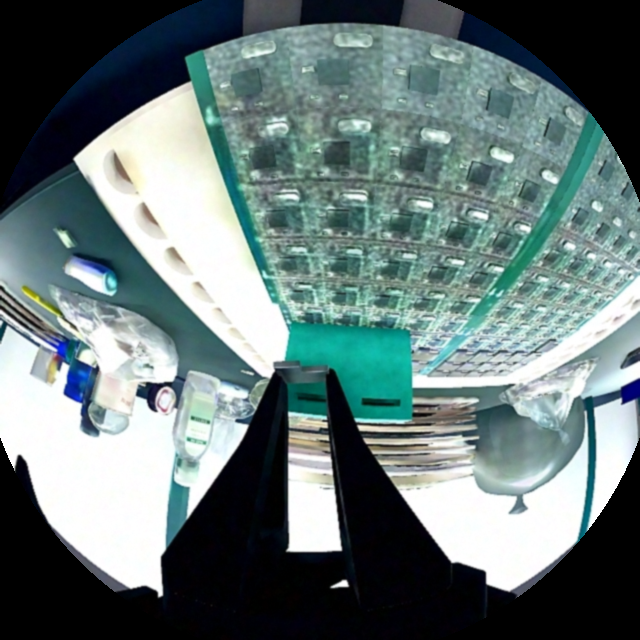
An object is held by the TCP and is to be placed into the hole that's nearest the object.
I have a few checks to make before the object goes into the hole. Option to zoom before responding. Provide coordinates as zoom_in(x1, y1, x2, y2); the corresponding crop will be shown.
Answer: zoom_in(270, 320, 370, 420)
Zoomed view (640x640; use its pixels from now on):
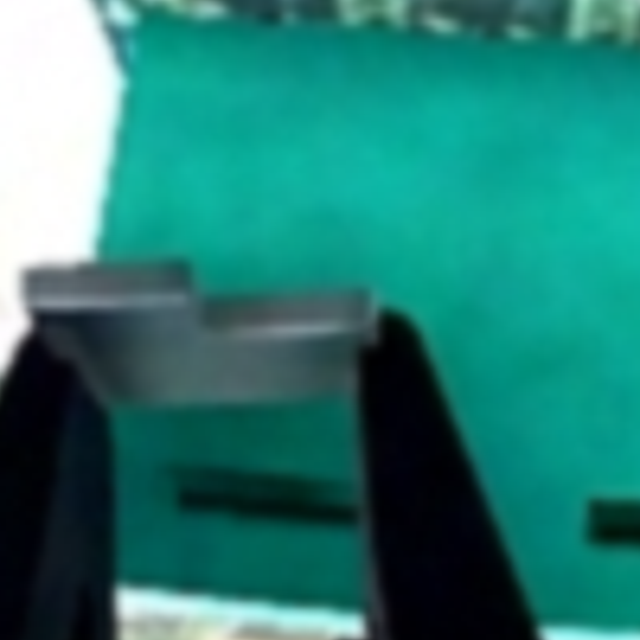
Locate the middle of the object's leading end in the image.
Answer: (227, 387)
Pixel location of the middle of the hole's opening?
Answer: (278, 497)
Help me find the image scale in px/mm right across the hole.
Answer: 13.0
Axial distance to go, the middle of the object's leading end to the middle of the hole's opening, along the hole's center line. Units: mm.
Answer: Can't tell exactly when looking along the axis: roughly 20 to 33 mm. A look from the side would help.
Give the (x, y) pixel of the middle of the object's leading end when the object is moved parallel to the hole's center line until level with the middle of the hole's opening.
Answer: (259, 457)
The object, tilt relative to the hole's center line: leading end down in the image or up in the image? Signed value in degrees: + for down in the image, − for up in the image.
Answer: 2
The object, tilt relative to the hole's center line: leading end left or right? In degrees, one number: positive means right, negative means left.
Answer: -2
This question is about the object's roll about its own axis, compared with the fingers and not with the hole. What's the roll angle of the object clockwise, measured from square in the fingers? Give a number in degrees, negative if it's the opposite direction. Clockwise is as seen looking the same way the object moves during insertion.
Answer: -1
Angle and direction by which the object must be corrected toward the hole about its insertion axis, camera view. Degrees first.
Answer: 9° clockwise
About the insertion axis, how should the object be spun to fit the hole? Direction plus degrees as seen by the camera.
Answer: CW 9°
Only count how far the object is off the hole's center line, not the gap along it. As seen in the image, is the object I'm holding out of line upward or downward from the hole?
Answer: upward
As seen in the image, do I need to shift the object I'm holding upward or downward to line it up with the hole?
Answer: downward
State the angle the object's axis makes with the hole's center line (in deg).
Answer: 3°
